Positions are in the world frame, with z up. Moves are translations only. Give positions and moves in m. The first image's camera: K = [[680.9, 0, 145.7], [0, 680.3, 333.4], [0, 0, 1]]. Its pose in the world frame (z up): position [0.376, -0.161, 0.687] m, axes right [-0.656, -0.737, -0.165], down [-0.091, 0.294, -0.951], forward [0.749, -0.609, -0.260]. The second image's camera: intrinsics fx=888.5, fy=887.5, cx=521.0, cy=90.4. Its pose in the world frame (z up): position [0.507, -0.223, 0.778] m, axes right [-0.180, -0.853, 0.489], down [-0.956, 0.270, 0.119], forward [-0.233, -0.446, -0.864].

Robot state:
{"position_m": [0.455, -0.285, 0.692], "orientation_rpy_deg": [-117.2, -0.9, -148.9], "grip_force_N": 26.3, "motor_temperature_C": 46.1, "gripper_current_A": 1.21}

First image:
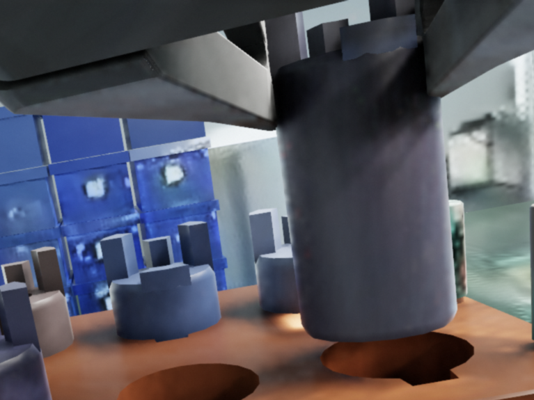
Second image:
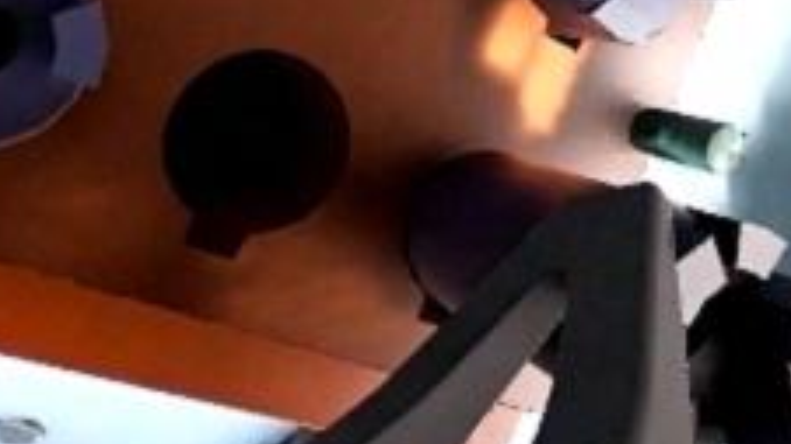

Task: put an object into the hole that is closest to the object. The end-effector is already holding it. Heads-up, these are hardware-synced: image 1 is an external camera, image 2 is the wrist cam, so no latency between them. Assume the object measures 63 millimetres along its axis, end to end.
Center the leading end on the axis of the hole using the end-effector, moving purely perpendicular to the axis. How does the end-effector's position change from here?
[-0.004, -0.001, 0.000]
